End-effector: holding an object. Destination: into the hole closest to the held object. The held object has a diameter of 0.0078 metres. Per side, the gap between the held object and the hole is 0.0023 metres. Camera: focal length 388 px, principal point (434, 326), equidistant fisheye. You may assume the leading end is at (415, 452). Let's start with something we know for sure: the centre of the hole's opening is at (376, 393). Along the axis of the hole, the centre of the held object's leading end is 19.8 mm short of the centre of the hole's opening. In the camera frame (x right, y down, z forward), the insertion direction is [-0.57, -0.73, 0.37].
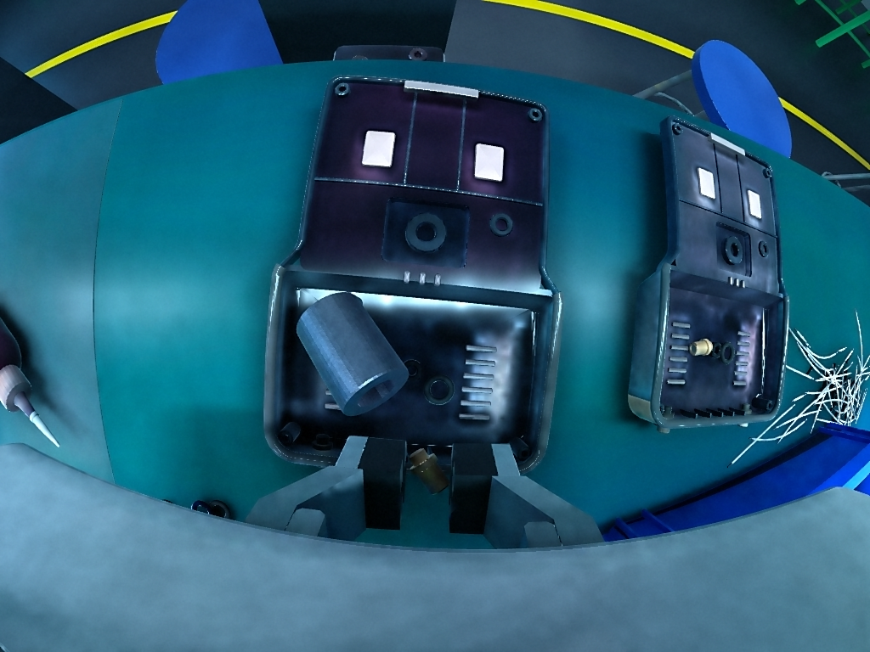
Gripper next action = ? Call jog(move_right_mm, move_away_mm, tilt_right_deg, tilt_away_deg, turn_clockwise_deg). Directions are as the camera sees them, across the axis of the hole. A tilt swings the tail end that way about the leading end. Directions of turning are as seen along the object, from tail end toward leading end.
jog(0.4, 1.7, 1, -14, 0)
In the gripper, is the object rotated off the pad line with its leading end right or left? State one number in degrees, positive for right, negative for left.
-37
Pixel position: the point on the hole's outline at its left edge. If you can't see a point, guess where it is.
(358, 405)
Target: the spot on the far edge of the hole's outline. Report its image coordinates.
(380, 399)
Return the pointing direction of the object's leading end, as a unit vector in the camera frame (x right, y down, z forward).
[-0.55, -0.82, 0.15]
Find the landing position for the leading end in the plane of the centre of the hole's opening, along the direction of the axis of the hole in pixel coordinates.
(374, 392)
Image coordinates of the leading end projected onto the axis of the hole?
(416, 452)
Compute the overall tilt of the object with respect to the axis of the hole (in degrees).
14
